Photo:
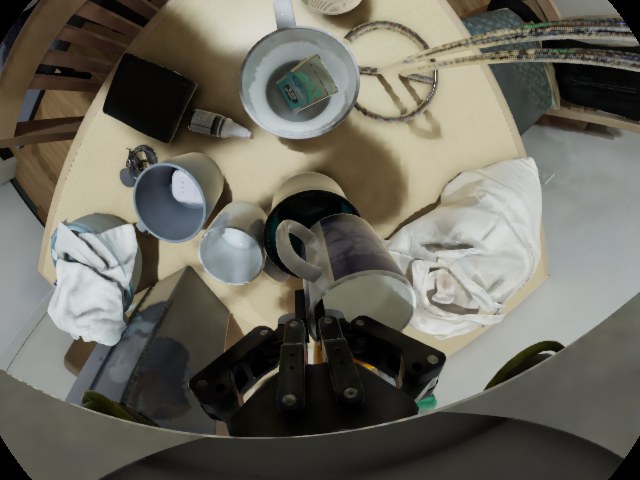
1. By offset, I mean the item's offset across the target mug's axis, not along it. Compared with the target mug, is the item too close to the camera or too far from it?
Too far

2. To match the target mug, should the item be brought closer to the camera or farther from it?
Closer

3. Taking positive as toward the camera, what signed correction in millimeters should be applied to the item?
+7 mm

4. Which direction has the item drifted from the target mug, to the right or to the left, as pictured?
It has drifted to the right.

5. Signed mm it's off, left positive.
-22 mm
